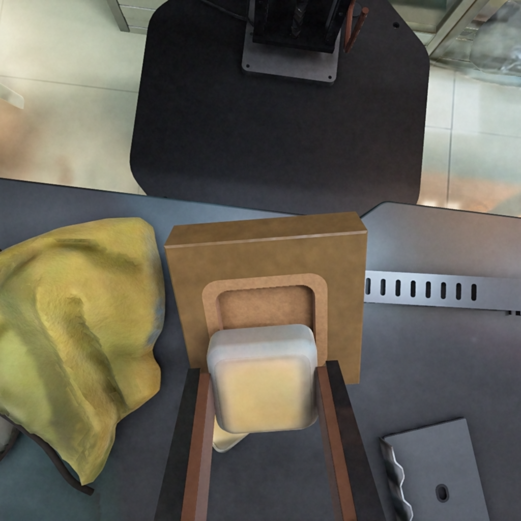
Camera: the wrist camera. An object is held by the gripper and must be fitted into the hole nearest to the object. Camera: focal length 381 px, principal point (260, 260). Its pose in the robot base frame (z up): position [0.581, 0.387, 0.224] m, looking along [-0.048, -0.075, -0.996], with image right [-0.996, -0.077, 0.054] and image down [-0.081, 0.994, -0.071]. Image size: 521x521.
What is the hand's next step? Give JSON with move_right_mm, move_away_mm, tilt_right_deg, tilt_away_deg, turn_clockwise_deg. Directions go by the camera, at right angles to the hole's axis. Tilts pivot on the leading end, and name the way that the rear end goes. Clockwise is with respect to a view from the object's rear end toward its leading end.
{"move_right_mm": 1.6, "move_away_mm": 0.0, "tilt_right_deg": 0, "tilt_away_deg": 7, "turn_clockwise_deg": 0}
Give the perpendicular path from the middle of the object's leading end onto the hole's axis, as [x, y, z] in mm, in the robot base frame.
[-1.6, -0.1, 0.1]
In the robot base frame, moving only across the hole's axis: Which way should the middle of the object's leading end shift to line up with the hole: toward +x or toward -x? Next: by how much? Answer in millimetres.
2 mm -x
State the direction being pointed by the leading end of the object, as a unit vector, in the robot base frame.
[-0.01, -0.43, -0.90]
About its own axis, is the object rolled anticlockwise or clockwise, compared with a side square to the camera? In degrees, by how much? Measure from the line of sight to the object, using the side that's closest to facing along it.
3 degrees anticlockwise
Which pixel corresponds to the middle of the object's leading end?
(264, 368)
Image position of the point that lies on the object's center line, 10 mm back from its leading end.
(264, 388)
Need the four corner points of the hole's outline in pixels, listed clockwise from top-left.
(213, 291), (314, 283), (316, 361), (225, 367)
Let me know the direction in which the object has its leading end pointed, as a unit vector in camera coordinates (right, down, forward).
[0.00, -0.36, 0.93]
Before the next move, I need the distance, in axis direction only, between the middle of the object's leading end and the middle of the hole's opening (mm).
22
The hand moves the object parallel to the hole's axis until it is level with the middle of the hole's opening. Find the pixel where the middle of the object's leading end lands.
(263, 328)
